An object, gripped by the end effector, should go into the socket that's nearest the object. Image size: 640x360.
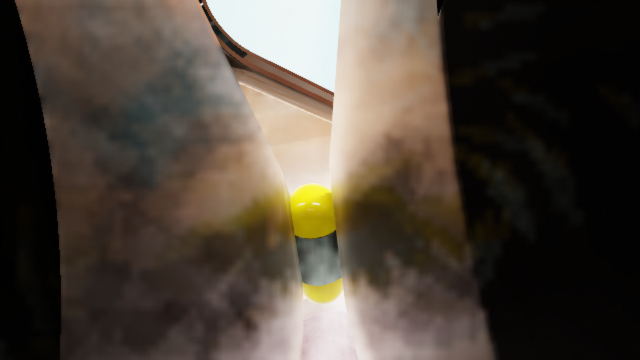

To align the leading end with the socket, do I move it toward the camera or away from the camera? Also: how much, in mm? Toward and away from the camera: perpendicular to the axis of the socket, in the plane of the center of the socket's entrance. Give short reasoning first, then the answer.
Leading end at [324, 298], socket at [331, 338]
Gap along the axis ≈ 6.1 mm
Pushed straight in, it lands at [327, 324]
Its miss has a component of 14.4 px away from the camera
Scale that way ≈ 4.32 px/mm
Offset = 14.4 / 4.32 = 3.3 mm
So: toward, 3.3 mm
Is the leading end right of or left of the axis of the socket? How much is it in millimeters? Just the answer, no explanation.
left, 0.3 mm
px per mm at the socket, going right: 5.9
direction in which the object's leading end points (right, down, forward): [0.11, 0.86, 0.49]
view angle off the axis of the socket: 44°
